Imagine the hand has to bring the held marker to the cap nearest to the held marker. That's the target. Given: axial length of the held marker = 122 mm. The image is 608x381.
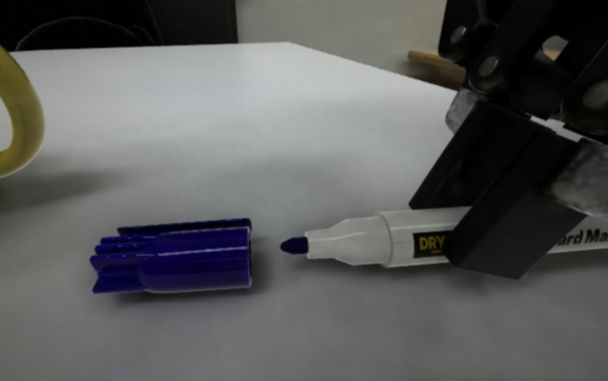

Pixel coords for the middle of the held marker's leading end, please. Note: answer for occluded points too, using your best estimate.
(279, 247)

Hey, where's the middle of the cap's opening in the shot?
(249, 255)

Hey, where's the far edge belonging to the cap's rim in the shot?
(250, 255)

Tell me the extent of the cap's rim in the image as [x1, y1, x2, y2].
[248, 231, 251, 281]

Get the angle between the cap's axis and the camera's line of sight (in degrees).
87.2°

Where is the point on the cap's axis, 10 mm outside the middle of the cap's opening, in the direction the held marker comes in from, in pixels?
(286, 253)

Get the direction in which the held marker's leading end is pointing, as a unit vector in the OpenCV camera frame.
[-1.00, 0.05, -0.08]

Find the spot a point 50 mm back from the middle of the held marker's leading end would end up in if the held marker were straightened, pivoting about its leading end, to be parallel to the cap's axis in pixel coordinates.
(451, 235)

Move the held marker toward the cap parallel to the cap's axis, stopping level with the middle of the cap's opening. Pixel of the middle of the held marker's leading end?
(249, 249)

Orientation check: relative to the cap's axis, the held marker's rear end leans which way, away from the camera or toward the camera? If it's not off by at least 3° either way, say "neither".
neither

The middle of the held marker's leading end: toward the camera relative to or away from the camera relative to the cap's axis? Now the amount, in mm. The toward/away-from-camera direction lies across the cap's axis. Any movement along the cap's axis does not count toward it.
Hard to tell from this view: somewhere between 12 mm toward and 10 mm away. A closer look or another angle would help.

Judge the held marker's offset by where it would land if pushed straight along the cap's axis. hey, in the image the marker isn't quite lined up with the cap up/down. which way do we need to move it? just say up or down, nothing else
down

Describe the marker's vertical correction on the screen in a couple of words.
Move it down

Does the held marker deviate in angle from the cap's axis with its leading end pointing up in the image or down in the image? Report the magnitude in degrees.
Down, 0.4°

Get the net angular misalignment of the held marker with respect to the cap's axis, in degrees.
0.9°
